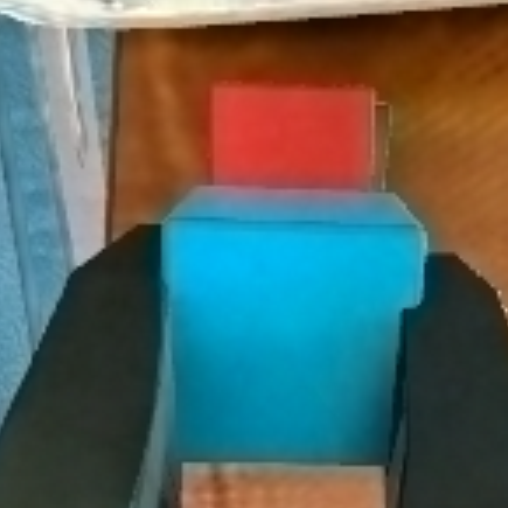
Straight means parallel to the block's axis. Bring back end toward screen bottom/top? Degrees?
Toward screen top, 3°

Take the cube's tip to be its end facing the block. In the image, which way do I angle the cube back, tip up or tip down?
Tip down

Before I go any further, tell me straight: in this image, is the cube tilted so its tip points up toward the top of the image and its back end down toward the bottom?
Yes
